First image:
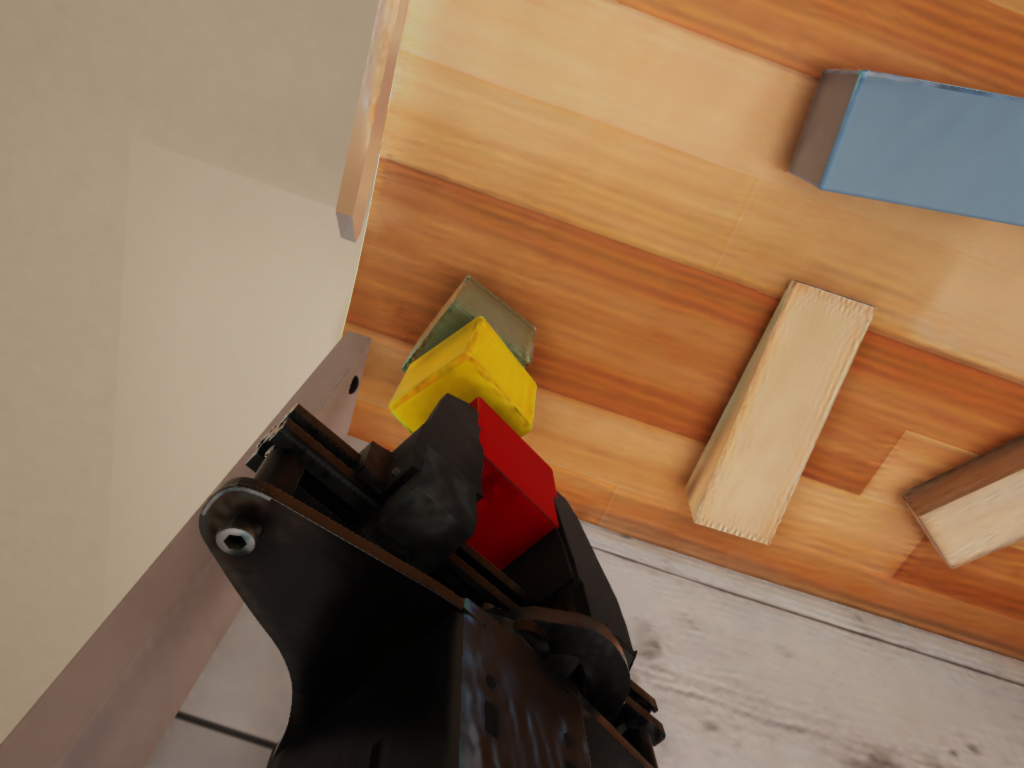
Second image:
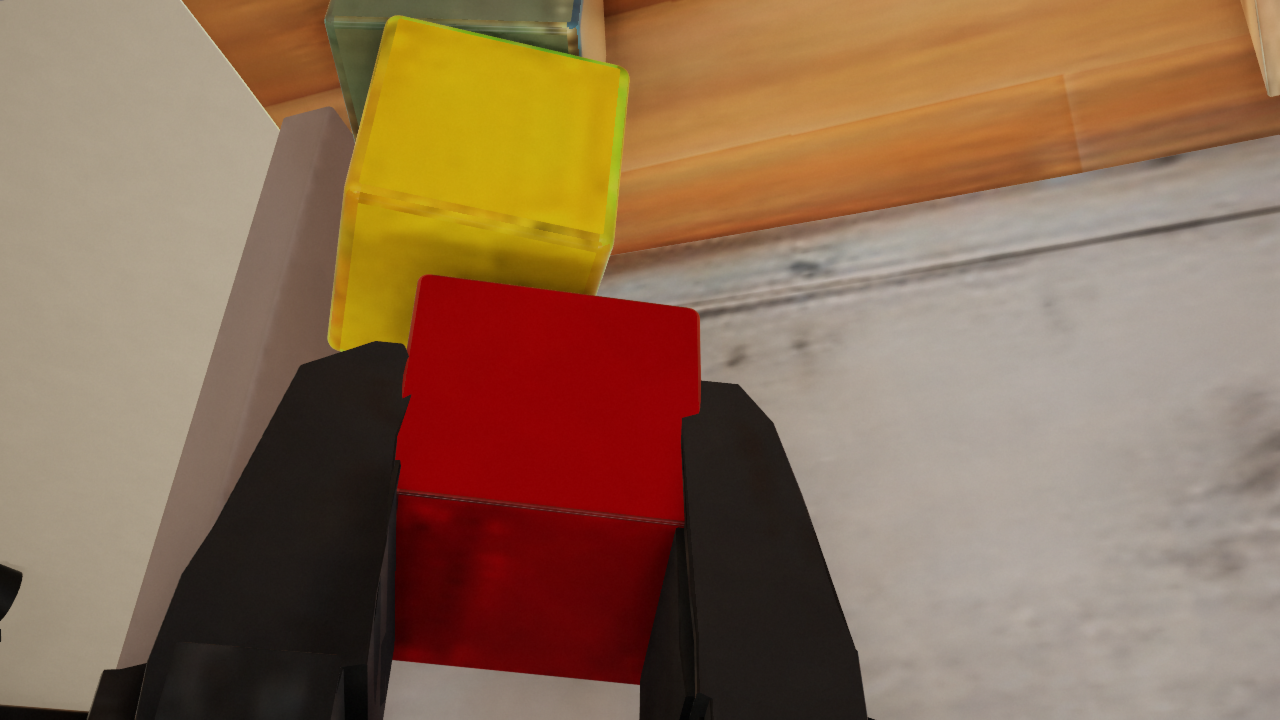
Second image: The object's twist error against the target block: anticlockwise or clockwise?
The twist error is anticlockwise.

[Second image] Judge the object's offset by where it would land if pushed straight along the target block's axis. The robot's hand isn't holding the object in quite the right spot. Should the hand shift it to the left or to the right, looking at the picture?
It should shift it to the left.

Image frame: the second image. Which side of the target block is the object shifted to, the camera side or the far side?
The far side, 1.7 mm.

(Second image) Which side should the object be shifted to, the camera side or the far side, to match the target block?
The camera side, 1.7 mm.

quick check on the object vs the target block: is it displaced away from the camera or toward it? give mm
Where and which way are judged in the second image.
away from the camera, 1.7 mm

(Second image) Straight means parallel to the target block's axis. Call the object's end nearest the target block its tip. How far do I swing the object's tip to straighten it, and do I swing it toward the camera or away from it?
7°, toward the camera

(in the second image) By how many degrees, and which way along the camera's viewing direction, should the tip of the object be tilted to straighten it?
7° toward the camera

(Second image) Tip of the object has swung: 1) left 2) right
1

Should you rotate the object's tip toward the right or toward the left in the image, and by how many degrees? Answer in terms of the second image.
Toward the right, 2°
